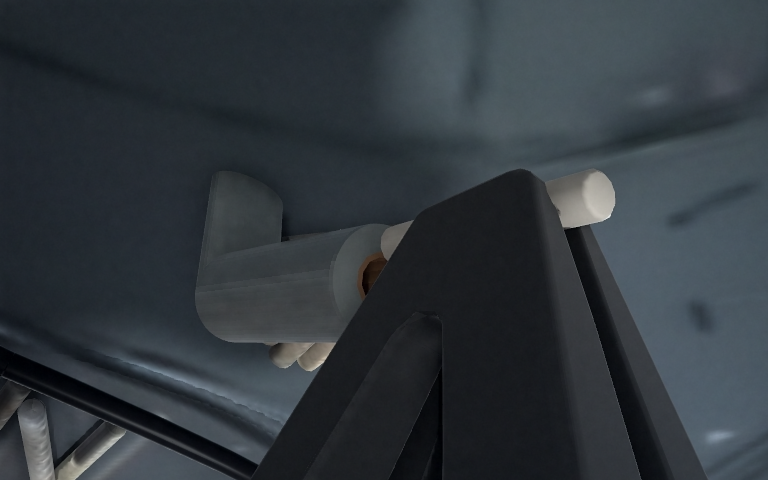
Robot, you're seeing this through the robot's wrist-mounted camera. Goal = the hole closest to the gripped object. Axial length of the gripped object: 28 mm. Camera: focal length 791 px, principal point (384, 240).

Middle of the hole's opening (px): (382, 282)
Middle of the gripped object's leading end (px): (394, 246)
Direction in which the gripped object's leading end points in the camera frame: [-0.62, 0.17, 0.77]
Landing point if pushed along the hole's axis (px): (378, 249)
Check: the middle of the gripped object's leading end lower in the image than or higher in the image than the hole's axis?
Higher
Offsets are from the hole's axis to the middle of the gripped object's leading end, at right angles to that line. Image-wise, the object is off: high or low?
High
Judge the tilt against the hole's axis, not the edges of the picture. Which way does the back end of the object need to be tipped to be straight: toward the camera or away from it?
The back end needs to be tipped toward the camera.
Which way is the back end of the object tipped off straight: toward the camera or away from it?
The back end is tipped away from the camera.
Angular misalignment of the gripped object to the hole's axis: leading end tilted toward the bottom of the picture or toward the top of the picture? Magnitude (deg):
Down, 4°
